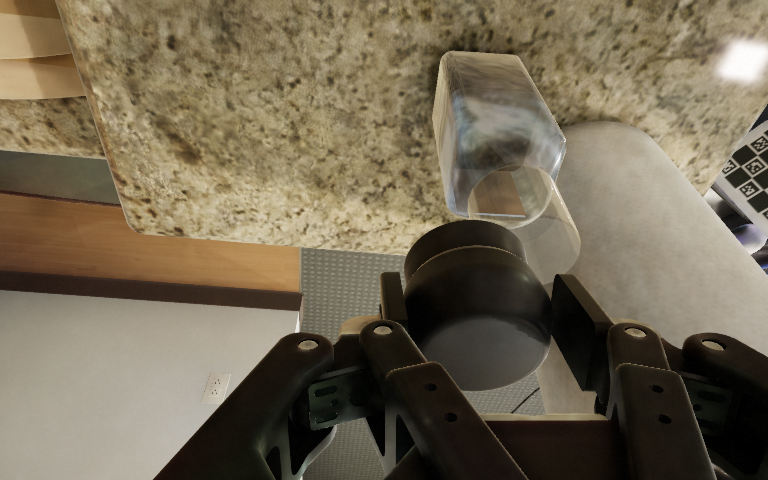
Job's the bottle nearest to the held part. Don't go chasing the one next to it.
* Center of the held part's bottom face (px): (464,267)
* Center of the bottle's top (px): (529,256)
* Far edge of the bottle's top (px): (536,288)
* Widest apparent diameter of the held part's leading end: 123 px
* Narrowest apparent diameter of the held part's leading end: 87 px
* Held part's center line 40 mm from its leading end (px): (480,350)
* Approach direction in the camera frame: [0.00, -0.66, 0.75]
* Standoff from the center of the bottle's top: 0.019 m
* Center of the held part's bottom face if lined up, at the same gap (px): (540,287)
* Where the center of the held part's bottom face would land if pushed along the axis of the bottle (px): (458,236)

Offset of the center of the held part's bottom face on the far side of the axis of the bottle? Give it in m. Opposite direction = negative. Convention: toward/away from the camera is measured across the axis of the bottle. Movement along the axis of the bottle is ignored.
-0.022

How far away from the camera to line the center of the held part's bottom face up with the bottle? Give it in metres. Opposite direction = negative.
0.022

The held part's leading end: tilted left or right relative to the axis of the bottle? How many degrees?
Left, 1 deg

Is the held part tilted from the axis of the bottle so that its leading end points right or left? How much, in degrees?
Left, 1 deg
